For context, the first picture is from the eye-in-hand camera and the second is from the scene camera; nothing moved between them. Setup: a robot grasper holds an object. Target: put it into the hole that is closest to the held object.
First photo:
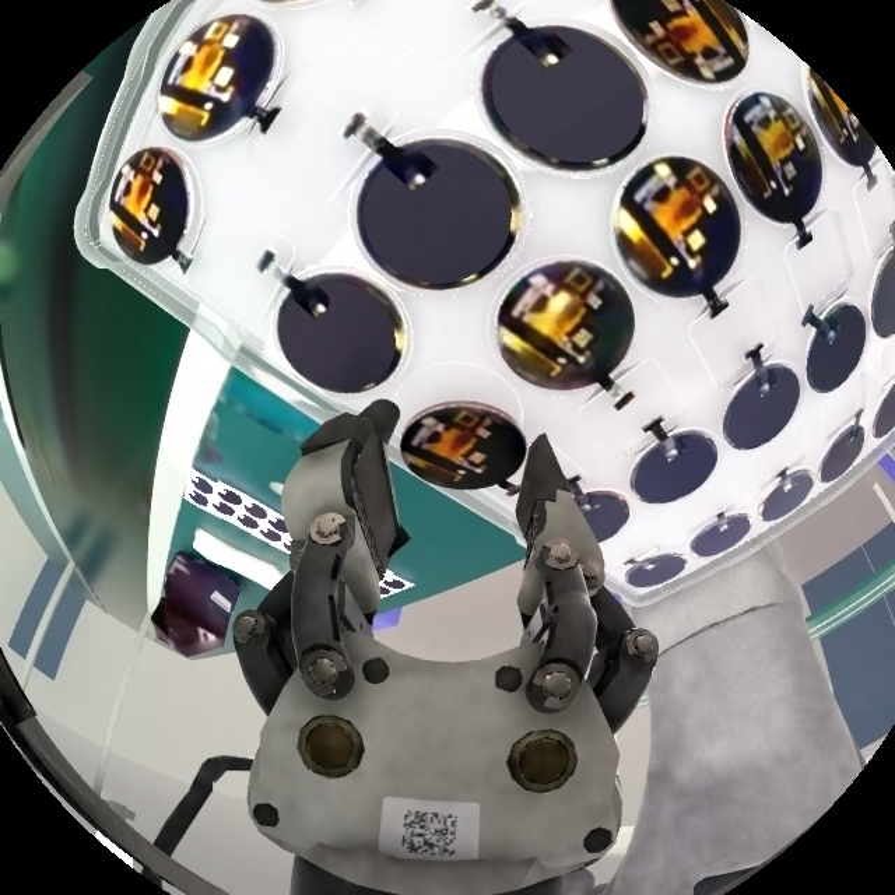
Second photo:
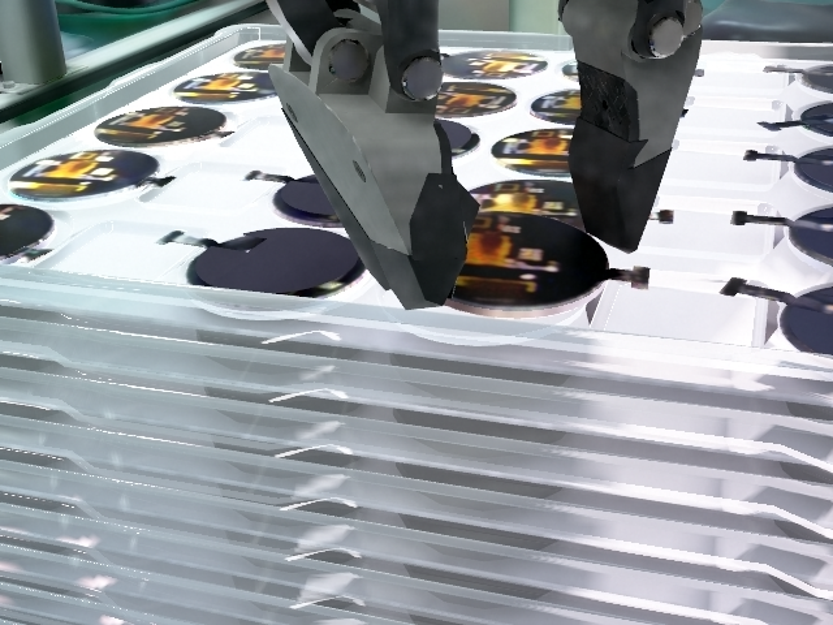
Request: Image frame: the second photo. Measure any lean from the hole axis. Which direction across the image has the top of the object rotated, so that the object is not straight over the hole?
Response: Right
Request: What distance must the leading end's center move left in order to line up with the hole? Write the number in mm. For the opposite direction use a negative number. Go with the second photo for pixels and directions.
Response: 5.3
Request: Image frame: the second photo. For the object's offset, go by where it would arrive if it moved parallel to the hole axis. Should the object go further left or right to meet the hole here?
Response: left
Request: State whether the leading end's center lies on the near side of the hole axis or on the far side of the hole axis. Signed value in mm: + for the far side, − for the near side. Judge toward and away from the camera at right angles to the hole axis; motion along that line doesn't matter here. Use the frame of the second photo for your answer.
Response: -4.1
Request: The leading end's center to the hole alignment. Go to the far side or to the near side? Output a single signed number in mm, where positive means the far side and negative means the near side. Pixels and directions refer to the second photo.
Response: 4.1
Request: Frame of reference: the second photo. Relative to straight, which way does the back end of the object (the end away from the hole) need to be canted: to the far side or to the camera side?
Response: Far side
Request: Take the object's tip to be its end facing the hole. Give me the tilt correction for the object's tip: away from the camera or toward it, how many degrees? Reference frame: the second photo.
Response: Toward the camera, 4.9°
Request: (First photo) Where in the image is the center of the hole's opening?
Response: [456, 422]
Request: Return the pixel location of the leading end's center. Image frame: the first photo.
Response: [463, 447]
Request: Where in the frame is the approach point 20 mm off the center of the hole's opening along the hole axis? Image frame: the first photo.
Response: [453, 460]
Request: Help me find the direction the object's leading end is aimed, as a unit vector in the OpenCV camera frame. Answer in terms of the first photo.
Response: [0.05, -0.74, 0.66]
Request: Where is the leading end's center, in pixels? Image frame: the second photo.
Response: [506, 267]
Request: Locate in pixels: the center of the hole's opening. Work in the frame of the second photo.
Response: [482, 286]
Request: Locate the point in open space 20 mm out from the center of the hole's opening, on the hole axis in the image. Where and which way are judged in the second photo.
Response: [482, 206]
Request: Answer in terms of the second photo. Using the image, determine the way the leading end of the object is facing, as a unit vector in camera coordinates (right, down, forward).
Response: [-0.01, 0.85, 0.52]
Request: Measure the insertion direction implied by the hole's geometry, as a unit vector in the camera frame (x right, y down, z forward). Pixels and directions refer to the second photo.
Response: [0.04, 0.90, 0.44]
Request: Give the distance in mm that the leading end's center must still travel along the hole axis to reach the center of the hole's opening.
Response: 6.7 mm
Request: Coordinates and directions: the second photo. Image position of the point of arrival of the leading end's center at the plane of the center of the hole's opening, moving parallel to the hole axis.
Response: [506, 294]
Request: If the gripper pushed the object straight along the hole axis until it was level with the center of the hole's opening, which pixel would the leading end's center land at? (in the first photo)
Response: [463, 435]
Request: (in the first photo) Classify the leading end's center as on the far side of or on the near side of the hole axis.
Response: Far side
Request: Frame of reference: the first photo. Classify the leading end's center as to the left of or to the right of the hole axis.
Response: Right
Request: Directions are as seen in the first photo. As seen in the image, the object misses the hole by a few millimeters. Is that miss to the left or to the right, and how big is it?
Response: To the right, 3.1 mm
